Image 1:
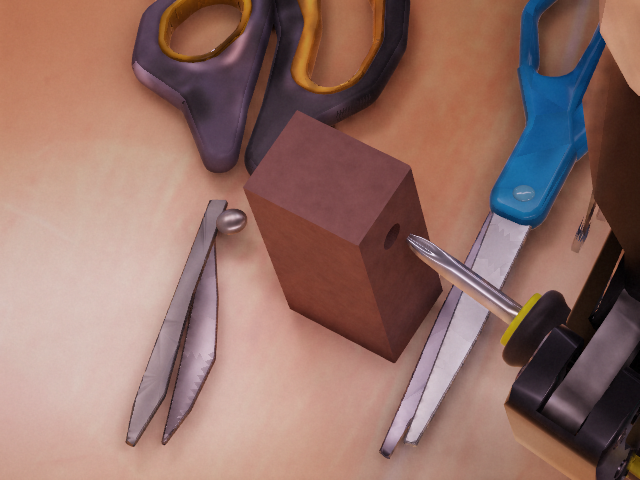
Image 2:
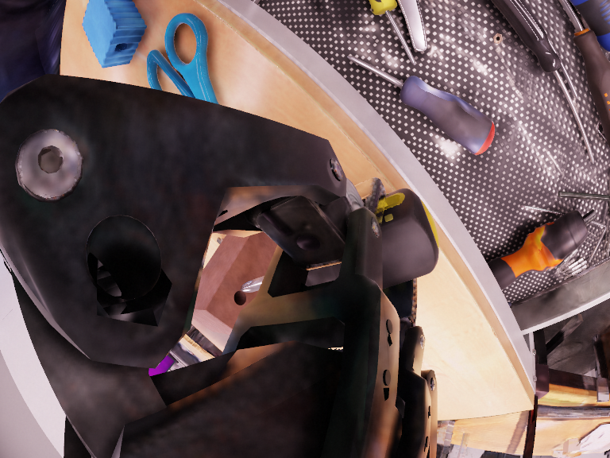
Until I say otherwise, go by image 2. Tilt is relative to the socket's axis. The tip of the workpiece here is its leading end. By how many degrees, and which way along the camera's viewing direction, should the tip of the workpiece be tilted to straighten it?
13° away from the camera
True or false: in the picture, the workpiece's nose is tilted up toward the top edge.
False
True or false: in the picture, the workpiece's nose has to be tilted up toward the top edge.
True
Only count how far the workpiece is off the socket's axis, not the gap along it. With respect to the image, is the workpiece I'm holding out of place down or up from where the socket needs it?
up
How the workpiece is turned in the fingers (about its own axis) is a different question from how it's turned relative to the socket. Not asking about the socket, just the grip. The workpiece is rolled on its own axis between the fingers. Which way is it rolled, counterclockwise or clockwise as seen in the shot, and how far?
Counterclockwise, 12°
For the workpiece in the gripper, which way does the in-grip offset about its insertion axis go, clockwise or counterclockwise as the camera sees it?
counterclockwise
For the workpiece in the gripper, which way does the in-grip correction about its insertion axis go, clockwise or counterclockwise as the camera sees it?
clockwise
